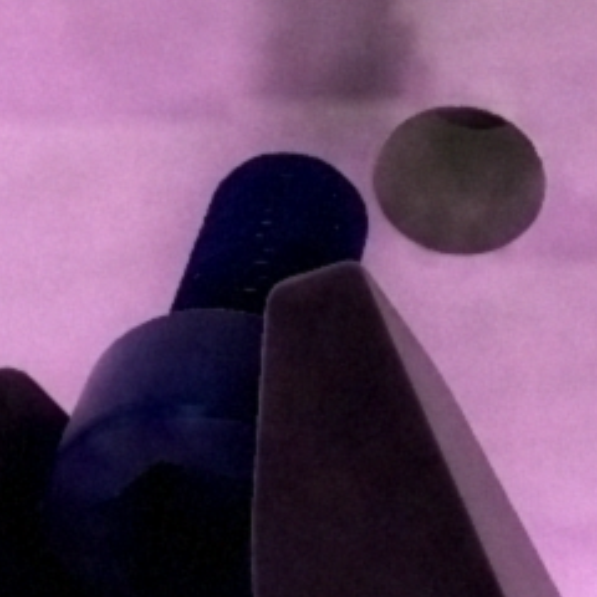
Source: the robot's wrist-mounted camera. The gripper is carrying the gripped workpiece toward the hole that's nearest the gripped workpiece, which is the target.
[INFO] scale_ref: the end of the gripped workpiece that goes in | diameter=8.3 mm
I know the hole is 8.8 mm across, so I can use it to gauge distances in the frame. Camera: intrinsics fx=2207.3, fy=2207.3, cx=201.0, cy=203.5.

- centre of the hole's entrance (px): (458, 182)
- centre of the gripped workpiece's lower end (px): (289, 219)
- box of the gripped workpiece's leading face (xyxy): [211, 146, 369, 289]
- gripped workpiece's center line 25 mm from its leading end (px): (199, 489)
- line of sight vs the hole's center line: 31°
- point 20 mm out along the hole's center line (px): (421, 403)
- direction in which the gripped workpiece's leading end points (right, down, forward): [0.19, -0.45, 0.87]
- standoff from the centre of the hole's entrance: 5.3 mm
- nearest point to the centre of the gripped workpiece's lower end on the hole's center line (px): (449, 235)
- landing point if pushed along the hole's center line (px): (304, 167)

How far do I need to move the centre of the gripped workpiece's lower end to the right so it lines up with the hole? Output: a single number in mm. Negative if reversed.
8.2

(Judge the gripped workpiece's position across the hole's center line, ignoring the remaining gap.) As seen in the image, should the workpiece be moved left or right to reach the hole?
Right

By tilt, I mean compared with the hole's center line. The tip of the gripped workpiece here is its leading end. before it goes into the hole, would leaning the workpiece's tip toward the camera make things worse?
no

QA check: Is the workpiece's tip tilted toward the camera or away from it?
The tip is tilted 4° away from the camera.
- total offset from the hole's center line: 8.3 mm
